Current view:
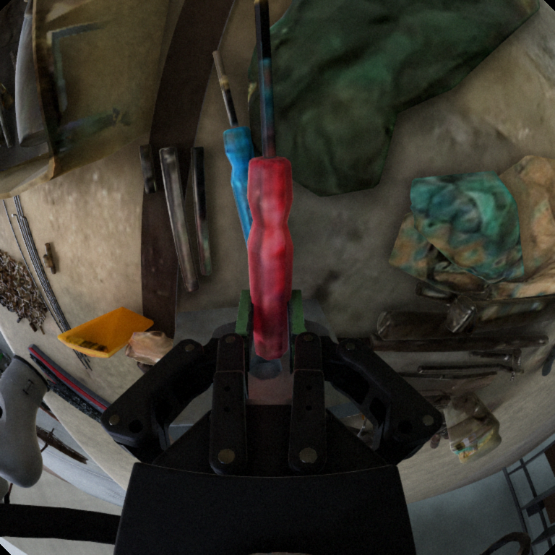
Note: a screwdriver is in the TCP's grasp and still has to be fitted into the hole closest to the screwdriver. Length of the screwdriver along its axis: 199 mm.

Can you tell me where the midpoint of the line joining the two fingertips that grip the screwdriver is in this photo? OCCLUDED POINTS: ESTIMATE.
(270, 304)

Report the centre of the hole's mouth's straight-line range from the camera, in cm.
19.5 cm

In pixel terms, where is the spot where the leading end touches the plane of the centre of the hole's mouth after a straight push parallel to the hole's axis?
(271, 362)

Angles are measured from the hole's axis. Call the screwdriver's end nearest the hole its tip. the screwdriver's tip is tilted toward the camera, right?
no

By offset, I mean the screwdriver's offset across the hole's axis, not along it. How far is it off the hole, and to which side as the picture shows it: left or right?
4.7 mm to the right

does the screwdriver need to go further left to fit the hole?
yes

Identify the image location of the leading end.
(271, 348)

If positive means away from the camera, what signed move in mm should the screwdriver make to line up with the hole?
-3.4 mm

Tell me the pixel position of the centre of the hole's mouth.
(265, 366)

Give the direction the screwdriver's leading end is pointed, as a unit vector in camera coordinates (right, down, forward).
[0.00, 0.82, 0.57]
